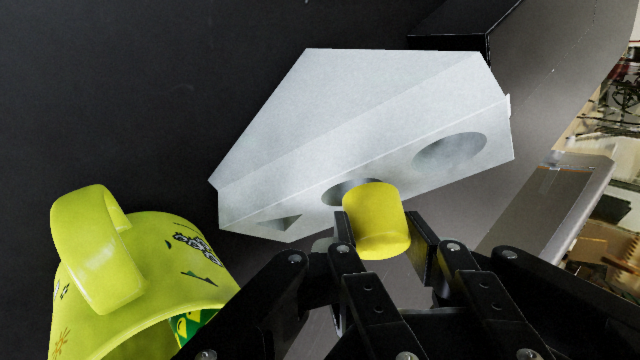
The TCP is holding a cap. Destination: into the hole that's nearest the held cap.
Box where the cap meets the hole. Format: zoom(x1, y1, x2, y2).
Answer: zoom(290, 130, 440, 280)
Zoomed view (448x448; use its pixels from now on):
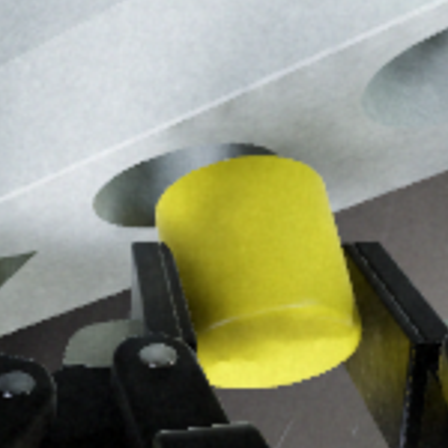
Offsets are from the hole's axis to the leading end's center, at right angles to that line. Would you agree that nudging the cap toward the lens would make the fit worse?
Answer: No
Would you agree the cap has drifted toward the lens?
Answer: No
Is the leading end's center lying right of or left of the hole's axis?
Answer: right
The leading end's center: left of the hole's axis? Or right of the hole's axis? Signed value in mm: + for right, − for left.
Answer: 8
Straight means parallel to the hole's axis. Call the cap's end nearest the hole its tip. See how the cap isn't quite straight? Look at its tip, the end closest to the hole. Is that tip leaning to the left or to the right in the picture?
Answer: Right
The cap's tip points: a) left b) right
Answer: b
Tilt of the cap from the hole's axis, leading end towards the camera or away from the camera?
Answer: away
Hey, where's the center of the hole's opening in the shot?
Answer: (187, 189)
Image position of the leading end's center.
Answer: (239, 205)
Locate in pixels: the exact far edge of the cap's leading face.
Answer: (247, 246)
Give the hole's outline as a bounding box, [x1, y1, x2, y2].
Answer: [92, 143, 282, 228]
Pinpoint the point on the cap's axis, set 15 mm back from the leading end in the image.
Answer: (254, 277)
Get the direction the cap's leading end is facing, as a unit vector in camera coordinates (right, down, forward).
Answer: [-0.07, -0.80, 0.60]
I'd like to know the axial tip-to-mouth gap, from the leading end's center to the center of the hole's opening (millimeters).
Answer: 4
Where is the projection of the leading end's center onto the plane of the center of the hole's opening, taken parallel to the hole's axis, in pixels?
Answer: (234, 185)
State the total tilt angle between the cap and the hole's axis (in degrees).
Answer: 12
